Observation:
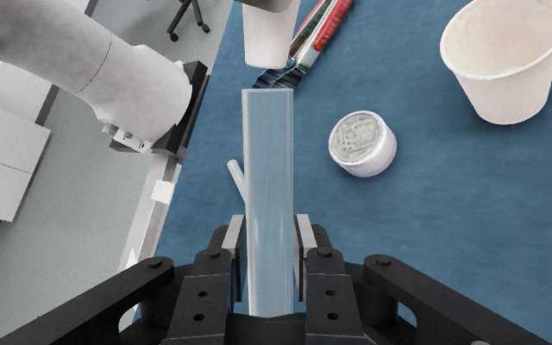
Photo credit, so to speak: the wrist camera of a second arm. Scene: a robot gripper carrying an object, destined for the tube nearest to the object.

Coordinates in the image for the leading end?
[265, 65]

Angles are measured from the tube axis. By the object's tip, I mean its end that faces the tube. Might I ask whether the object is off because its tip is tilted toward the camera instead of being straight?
No

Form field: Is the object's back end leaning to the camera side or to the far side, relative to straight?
The back end leans 11° to the camera side.

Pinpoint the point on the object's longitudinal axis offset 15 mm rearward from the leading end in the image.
[269, 21]

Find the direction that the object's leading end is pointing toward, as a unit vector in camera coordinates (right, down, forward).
[-0.10, 0.90, 0.42]

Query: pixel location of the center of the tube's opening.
[267, 88]

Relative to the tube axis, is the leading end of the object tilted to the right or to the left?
Left

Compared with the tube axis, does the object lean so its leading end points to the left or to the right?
Left

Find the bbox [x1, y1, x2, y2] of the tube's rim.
[244, 88, 290, 88]

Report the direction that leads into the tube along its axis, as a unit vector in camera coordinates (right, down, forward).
[0.01, 0.97, 0.24]

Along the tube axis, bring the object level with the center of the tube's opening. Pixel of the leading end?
[266, 88]

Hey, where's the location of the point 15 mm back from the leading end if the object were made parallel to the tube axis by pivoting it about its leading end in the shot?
[264, 22]

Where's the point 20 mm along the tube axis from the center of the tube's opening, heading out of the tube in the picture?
[266, 36]

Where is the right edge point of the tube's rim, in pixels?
[290, 88]

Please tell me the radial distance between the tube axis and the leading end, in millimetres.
9.4 mm
